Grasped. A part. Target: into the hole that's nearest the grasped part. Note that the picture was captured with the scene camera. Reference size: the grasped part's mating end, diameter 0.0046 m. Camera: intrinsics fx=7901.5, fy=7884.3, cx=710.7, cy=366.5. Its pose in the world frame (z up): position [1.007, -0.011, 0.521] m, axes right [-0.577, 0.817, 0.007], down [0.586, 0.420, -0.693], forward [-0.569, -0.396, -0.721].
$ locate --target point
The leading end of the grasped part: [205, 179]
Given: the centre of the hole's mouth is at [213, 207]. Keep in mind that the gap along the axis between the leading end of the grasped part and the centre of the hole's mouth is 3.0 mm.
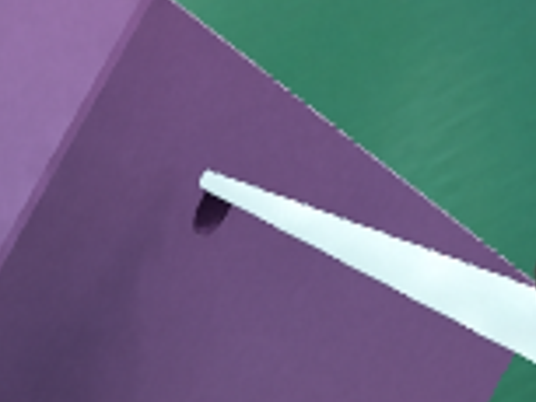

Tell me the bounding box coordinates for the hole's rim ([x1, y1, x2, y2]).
[193, 177, 233, 236]
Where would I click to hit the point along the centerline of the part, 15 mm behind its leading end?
[359, 246]
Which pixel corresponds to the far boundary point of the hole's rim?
[227, 213]
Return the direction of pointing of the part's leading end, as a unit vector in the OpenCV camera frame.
[-0.82, -0.36, 0.45]
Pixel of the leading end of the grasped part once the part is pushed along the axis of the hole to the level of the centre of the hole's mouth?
[175, 163]
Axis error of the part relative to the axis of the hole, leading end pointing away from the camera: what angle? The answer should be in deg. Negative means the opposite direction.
3
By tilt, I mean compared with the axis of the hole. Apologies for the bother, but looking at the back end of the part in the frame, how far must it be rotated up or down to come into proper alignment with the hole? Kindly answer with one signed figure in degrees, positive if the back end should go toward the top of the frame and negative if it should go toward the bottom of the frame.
-3°
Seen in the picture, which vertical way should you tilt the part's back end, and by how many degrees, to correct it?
Down, 3°
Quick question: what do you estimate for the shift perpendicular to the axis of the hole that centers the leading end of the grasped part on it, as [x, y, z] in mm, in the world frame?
[-4.4, 0.0, -8.4]
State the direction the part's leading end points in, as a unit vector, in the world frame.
[0.01, -1.00, -0.08]
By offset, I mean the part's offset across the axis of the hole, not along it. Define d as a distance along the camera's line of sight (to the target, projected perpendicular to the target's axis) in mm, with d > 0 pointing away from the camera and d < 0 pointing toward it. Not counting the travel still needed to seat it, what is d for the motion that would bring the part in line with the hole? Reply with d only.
9.3
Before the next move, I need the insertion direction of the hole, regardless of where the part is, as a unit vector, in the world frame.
[0.00, -1.00, 0.00]
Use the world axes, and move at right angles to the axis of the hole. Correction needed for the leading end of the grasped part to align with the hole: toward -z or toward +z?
-z
